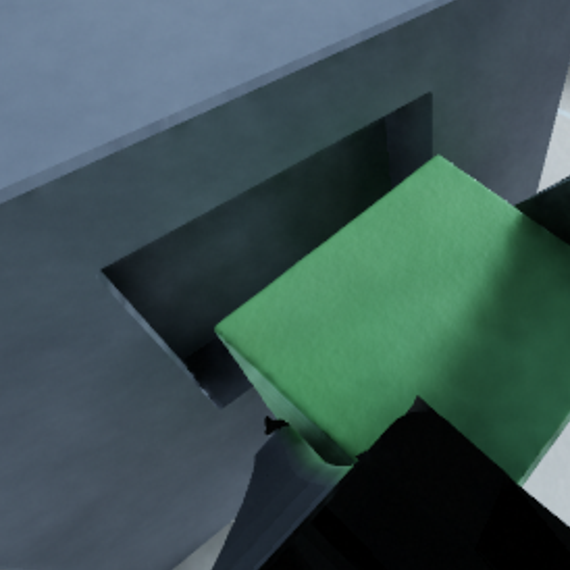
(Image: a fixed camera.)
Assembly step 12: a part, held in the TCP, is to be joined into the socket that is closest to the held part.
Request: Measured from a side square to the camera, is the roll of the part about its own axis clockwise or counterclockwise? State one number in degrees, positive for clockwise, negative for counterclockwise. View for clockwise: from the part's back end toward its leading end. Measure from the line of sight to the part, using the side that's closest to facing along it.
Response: 17
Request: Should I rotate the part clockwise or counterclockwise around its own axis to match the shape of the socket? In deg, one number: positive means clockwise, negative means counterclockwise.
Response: 0
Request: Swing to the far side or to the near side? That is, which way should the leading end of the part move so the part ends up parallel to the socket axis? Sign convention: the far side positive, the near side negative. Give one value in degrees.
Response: 1
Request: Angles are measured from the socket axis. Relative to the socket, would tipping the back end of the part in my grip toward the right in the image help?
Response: No
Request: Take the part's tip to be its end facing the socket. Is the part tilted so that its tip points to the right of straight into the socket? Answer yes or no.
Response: no
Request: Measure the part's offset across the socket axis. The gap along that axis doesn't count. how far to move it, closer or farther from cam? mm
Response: closer, 7.1 mm
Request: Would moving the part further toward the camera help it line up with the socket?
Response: Yes
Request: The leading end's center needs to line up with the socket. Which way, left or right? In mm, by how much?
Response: Left, 0.5 mm
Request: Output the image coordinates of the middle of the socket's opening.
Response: (318, 262)
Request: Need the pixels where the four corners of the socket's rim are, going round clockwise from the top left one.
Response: (88, 276), (432, 89), (431, 255), (220, 410)
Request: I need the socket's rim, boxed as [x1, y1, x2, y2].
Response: [88, 89, 432, 410]
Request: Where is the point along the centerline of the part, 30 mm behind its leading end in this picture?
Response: (518, 431)
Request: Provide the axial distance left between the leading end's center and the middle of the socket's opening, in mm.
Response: 3.7 mm
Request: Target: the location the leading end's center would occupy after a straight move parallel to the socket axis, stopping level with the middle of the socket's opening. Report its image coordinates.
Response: (338, 278)
